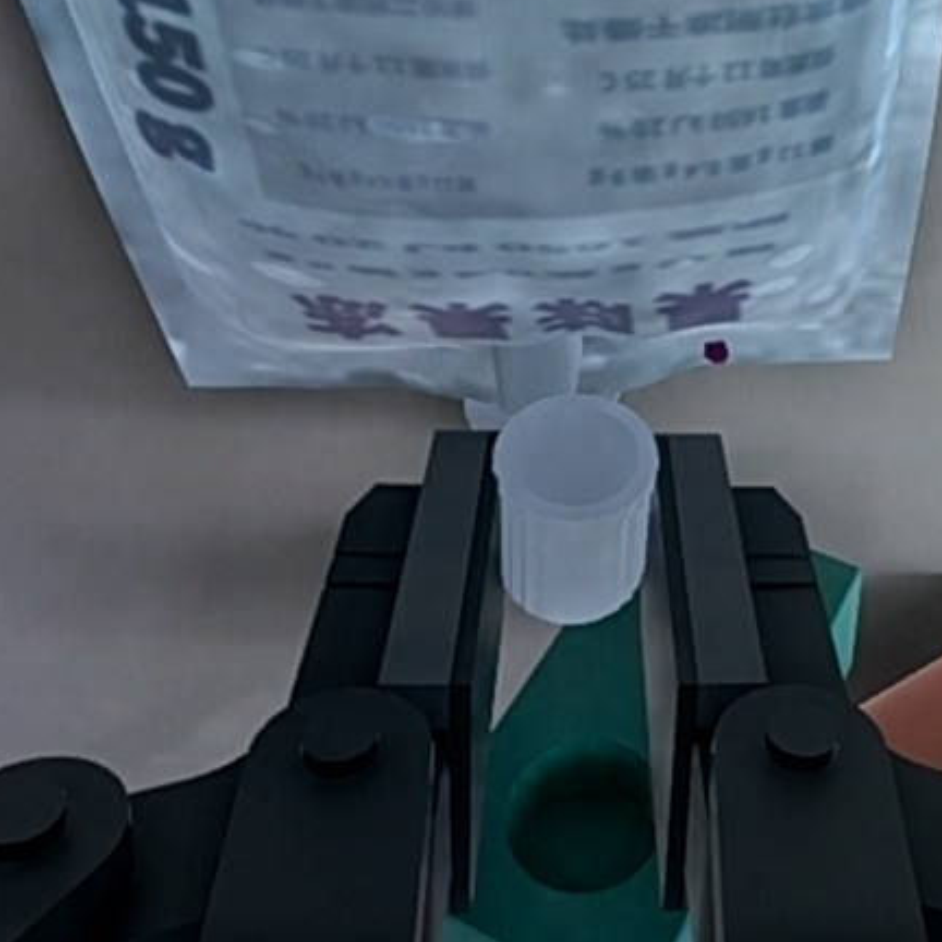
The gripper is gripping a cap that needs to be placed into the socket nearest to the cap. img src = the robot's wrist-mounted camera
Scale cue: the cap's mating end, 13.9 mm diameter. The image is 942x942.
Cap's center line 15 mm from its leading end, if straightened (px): (564, 465)
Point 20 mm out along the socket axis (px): (576, 696)

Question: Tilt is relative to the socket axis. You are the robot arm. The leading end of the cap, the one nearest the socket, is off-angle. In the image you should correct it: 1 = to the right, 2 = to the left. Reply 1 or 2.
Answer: 1

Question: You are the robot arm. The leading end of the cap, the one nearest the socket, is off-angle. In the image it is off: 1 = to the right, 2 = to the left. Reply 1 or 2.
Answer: 2
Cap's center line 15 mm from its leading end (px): (575, 469)
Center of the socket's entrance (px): (585, 812)
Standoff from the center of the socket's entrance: 24.4 mm
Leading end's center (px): (572, 570)
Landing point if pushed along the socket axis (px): (582, 715)

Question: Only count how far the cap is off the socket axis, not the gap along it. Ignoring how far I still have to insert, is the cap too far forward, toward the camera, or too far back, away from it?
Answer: It's too far back.

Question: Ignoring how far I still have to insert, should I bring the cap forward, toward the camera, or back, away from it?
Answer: I should bring it forward.
